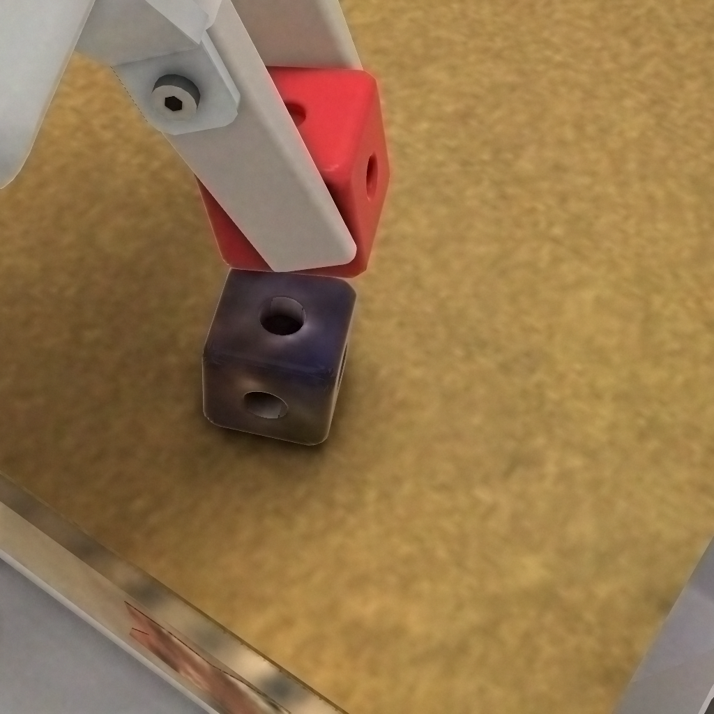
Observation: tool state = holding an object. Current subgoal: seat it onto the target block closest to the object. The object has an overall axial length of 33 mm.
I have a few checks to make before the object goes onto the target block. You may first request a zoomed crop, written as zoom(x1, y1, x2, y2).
zoom(160, 120, 480, 440)
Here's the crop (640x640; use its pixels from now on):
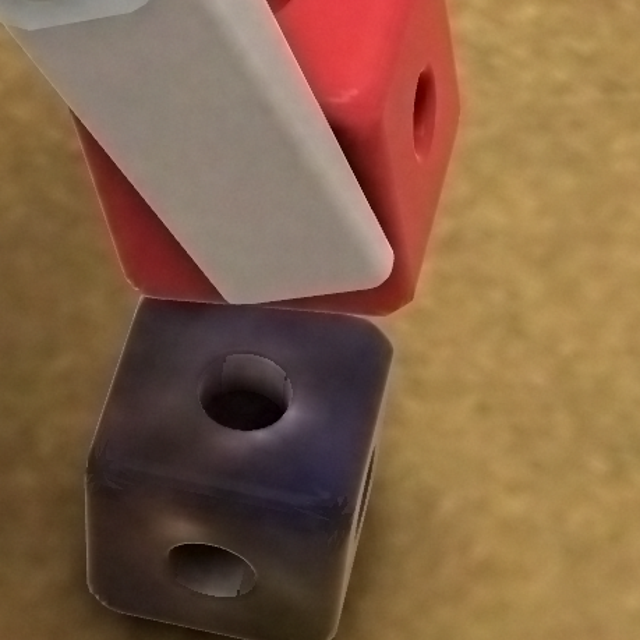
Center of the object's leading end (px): (300, 207)
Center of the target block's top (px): (244, 389)
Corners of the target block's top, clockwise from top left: (150, 267), (395, 317), (345, 519), (85, 465)
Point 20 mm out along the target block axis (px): (251, 290)
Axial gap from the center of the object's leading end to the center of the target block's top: 35.8 mm
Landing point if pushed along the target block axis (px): (284, 393)
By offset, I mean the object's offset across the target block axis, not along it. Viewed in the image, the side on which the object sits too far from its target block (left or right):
Right
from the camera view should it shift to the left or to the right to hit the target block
to the left
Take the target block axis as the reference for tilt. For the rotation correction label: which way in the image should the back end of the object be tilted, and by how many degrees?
Right, 12°
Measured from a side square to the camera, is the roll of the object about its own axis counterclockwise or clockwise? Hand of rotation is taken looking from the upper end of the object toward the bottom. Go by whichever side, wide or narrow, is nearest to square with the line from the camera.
Clockwise
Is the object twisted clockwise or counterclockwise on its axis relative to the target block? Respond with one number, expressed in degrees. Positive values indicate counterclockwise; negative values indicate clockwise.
-1
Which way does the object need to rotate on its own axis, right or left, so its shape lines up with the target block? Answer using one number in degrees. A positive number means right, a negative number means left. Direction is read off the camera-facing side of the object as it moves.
1
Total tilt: 13°
